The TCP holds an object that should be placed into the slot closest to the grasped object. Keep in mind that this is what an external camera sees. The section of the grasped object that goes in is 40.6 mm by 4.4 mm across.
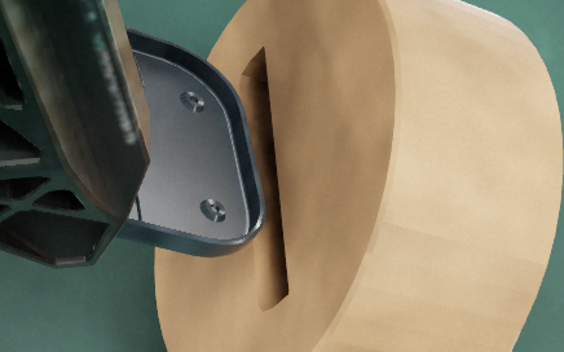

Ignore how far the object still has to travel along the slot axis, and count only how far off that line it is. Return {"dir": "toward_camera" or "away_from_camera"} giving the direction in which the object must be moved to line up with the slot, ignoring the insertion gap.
{"dir": "away_from_camera"}
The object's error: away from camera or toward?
Toward the camera.
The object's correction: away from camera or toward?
Away from the camera.
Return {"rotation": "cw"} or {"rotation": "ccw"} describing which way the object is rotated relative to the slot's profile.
{"rotation": "ccw"}
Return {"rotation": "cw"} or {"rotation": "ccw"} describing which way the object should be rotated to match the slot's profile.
{"rotation": "cw"}
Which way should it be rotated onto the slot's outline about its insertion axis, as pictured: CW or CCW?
CW
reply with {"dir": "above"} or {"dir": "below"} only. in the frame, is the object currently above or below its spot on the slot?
{"dir": "above"}
